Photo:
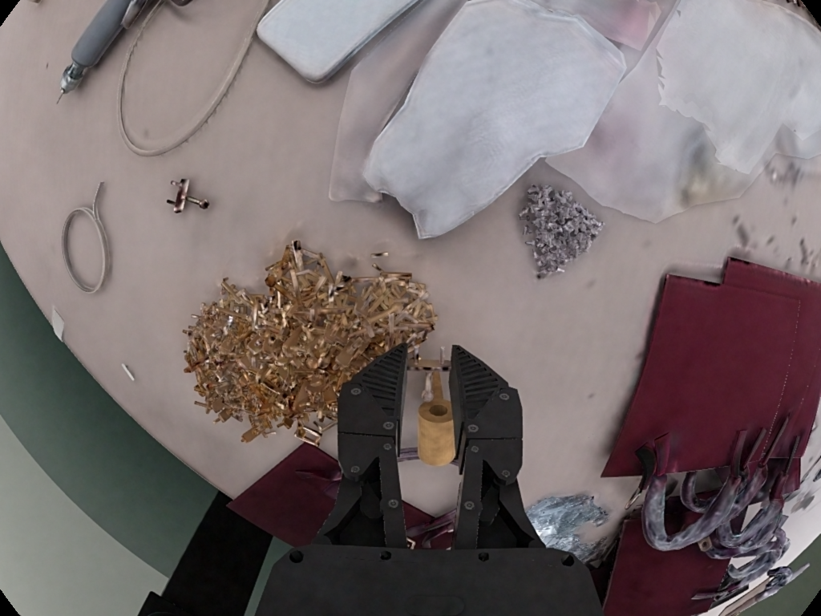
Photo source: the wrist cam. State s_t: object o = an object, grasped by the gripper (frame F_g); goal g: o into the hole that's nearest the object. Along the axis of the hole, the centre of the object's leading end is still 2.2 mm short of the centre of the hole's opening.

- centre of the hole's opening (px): (438, 410)
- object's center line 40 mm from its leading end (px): (429, 346)
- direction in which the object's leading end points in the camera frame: [0.00, 0.90, 0.43]
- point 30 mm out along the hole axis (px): (440, 368)
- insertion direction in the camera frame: [0.01, 0.94, 0.35]
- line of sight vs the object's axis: 49°
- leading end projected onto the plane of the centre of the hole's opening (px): (427, 402)
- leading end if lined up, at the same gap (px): (438, 407)

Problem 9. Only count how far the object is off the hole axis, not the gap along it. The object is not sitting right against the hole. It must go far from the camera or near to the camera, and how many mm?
Near to the camera, by 7.6 mm.

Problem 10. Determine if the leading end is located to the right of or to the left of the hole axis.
left

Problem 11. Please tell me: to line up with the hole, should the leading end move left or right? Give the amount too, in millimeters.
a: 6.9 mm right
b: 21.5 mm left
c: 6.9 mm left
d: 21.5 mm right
a

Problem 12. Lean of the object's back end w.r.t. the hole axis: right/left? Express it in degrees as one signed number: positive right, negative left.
1

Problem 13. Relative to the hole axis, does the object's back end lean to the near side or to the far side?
near side

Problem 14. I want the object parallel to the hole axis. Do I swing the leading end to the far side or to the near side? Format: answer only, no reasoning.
near side
